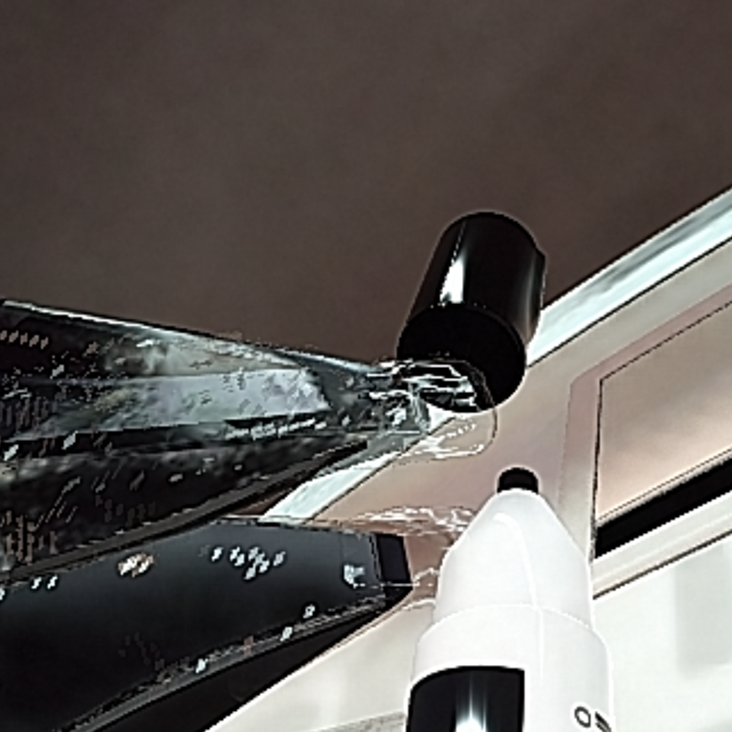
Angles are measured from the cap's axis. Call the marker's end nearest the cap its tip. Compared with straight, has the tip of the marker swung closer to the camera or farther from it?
closer
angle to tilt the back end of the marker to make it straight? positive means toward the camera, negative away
+5°
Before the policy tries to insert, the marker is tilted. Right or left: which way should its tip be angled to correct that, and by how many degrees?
Right, 4 degrees
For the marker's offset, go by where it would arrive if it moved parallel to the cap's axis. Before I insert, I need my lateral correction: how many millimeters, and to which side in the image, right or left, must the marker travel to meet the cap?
8 mm, left
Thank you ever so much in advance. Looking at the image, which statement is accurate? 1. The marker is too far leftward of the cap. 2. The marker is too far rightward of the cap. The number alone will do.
2
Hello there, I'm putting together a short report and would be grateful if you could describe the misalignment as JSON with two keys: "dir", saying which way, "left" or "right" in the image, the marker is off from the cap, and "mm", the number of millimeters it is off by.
{"dir": "right", "mm": 8}
